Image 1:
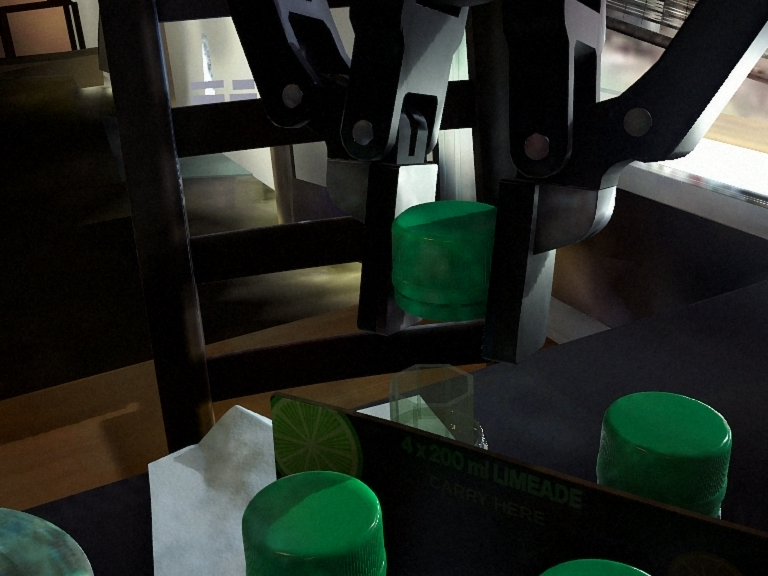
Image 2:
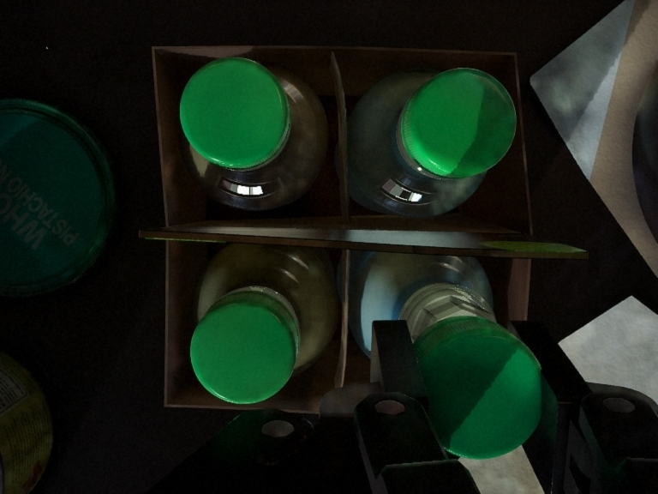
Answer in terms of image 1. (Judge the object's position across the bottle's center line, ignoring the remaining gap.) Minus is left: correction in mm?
-4.9 mm
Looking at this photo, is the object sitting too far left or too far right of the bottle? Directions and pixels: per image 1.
It's sitting too far right.
